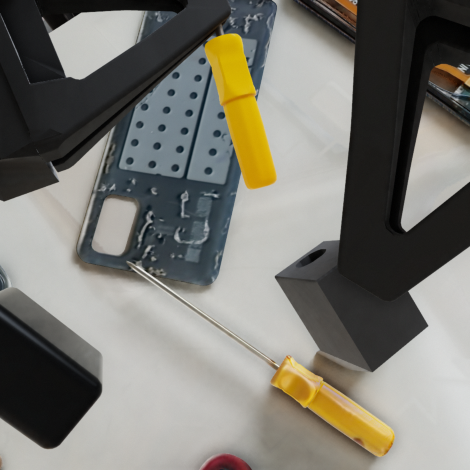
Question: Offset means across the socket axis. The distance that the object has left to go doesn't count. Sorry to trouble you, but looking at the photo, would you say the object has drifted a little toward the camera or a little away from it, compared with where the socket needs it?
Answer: toward
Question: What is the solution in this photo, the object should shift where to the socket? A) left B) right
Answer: B
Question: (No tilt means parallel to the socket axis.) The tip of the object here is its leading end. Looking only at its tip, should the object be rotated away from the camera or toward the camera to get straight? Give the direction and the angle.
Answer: Away from the camera, 3.9°
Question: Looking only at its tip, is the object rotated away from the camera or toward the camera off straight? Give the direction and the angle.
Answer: Toward the camera, 3.9°
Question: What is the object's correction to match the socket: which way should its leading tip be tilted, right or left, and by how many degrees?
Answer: Right, 15.7 degrees
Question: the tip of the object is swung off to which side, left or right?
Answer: left
